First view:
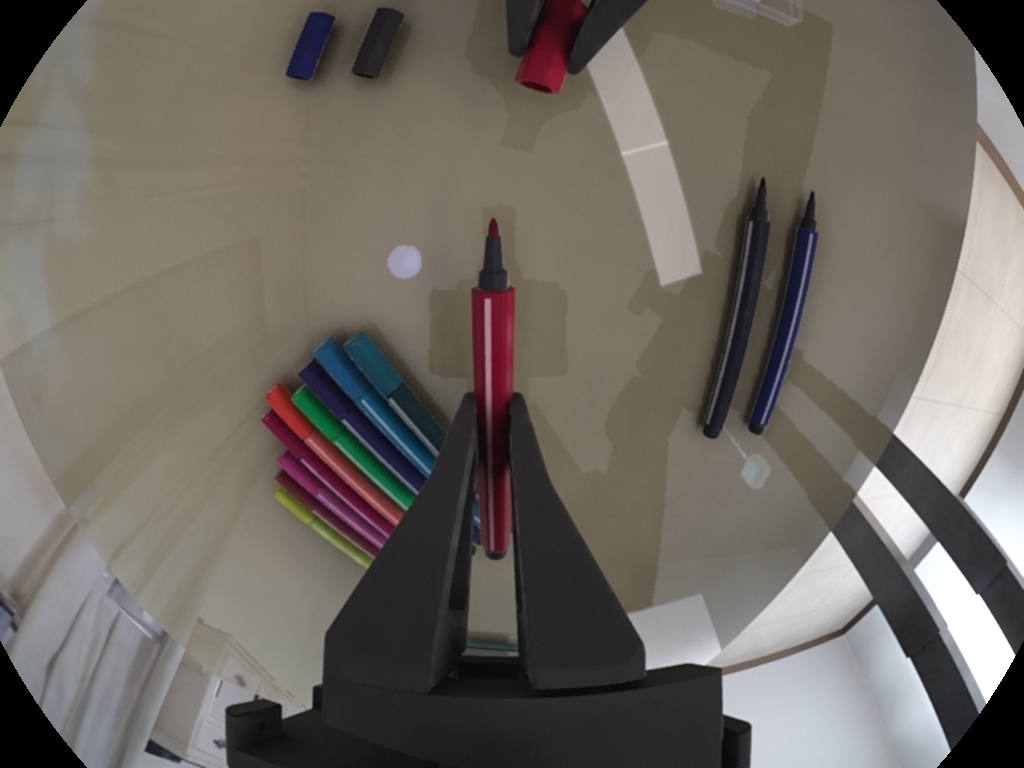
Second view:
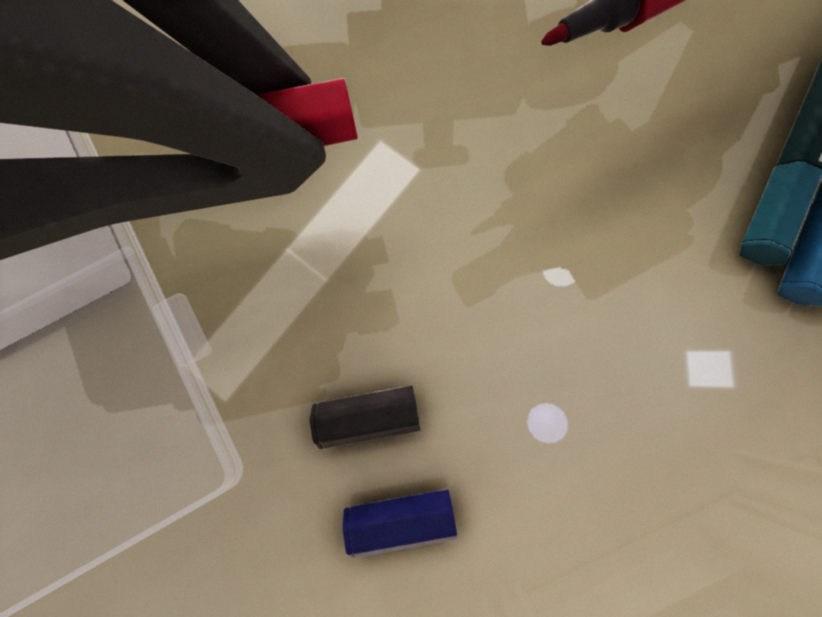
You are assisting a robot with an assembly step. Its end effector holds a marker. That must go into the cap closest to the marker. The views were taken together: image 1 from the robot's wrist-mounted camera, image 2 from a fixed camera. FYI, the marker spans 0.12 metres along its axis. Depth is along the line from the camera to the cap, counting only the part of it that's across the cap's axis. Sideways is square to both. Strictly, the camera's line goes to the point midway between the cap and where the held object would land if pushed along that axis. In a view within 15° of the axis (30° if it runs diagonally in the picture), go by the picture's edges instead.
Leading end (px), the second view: (541, 43)
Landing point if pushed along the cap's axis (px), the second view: (345, 81)
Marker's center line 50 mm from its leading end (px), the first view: (493, 400)
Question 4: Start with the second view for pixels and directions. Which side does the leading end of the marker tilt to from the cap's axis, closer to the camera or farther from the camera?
Closer
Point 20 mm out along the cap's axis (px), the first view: (511, 158)
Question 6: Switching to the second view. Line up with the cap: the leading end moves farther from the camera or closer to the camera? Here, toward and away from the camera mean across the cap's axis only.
Farther
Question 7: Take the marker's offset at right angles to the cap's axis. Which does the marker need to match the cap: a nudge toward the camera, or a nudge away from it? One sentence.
It needs a nudge away from the camera.
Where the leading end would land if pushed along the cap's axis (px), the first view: (539, 80)
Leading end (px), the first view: (493, 217)
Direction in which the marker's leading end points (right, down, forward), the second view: [-0.87, 0.49, -0.07]
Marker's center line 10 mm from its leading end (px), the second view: (589, 18)
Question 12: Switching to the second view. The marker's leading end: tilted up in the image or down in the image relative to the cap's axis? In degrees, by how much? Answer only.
Down, 14°
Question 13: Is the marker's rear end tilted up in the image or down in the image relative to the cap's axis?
Up
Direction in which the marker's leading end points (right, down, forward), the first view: [0.02, -0.88, -0.48]
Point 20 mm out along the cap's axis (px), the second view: (453, 88)
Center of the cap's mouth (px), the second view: (351, 108)
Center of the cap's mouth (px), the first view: (536, 86)
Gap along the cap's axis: 35.3 mm
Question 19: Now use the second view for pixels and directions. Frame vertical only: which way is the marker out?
Toward the top
